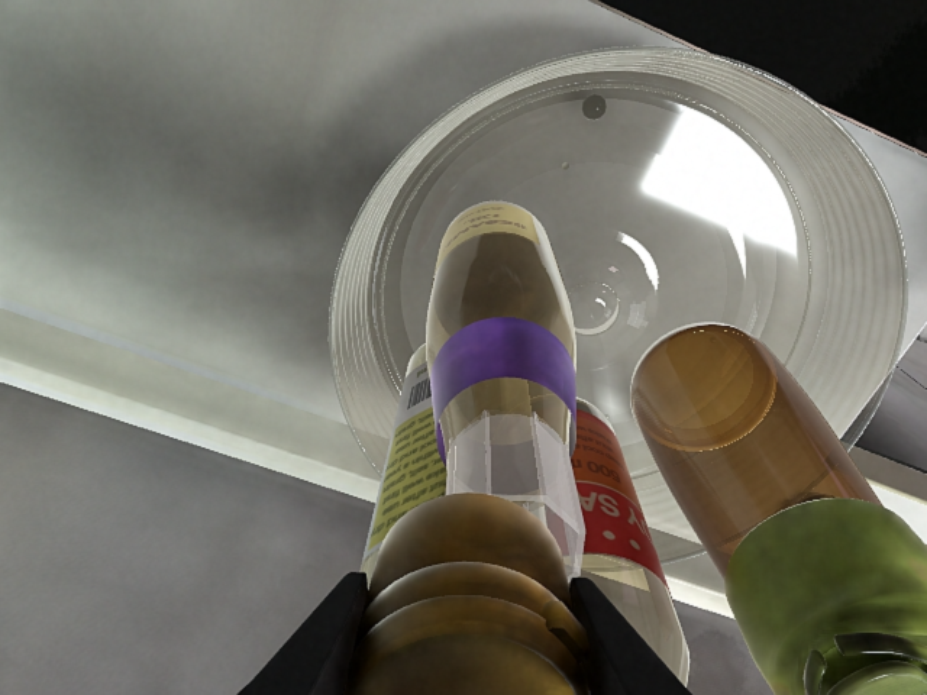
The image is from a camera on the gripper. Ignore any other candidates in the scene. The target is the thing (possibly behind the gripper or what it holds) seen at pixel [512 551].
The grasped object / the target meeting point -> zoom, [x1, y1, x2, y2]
[240, 255, 680, 695]
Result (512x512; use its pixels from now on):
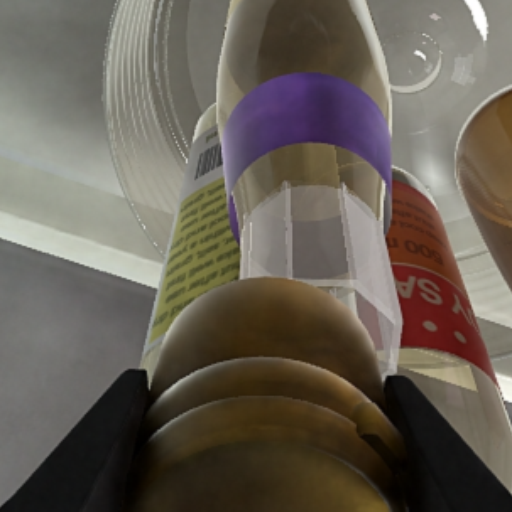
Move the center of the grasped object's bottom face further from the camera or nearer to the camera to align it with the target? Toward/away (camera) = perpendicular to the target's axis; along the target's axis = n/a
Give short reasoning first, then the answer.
Leading end at (267, 371), target at (317, 345)
Gap along the axis ≈ 6.7 mm
Pushed straight on, it lands at (268, 341)
Its miss has a component of 4.5 px nearer to the camera
Scale that way ≈ 4.75 px/mm
Offset = 4.5 / 4.75 = 0.9 mm
=> Further
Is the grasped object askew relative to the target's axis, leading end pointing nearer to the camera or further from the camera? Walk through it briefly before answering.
If it were straight, the grasped object would be seen about 44° from end-on
It's seen about 36° from end-on
Its tail end leans 44 - 36 = 8° nearer to the camera, so its leading end points further from the camera
=> Further
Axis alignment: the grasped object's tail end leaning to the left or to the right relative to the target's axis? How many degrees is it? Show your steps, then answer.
Leading end at (267, 371)
20 mm back along its center line: (264, 467)
If it were straight, that would be at (265, 484)
The difference has a component of 0.3 px to the right
At about 7.7 px/mm, that's 0.3 / 7.7 = 0.0 mm
Its tail end leans asin(0.0 / 20) = 0° that way
=> 0 degrees
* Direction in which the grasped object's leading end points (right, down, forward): [0.03, -0.29, 0.96]
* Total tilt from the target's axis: 8 degrees
